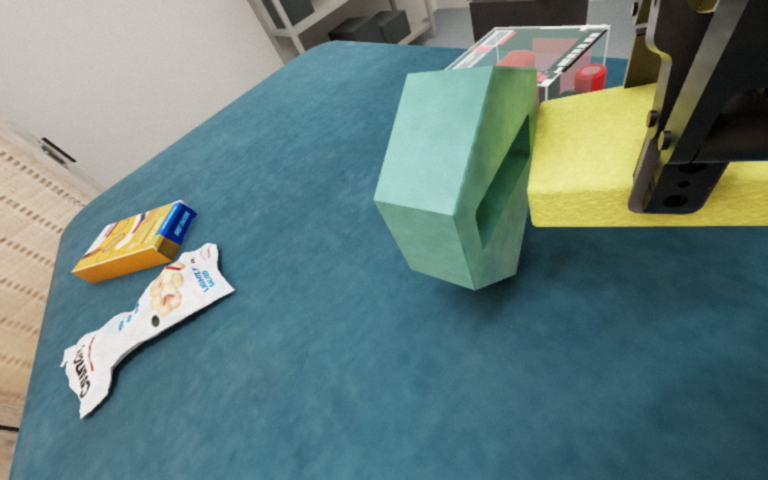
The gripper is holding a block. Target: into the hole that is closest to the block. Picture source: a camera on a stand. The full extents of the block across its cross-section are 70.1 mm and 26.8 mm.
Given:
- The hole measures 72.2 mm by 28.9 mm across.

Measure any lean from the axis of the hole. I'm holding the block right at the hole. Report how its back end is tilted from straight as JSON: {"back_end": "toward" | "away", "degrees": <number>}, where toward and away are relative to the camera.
{"back_end": "away", "degrees": 5.8}
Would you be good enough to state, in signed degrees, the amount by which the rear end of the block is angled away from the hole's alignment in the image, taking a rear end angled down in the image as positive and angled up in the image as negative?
-11.2°
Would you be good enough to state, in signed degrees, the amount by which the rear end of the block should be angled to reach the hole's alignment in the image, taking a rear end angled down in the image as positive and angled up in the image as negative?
+11.2°
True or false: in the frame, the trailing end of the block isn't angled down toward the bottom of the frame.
True
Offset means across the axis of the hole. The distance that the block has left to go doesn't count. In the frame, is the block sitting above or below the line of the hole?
Above
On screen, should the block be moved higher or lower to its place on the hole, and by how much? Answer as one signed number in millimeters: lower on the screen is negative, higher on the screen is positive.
-10.7 mm
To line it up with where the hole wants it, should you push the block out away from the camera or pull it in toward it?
Pull in
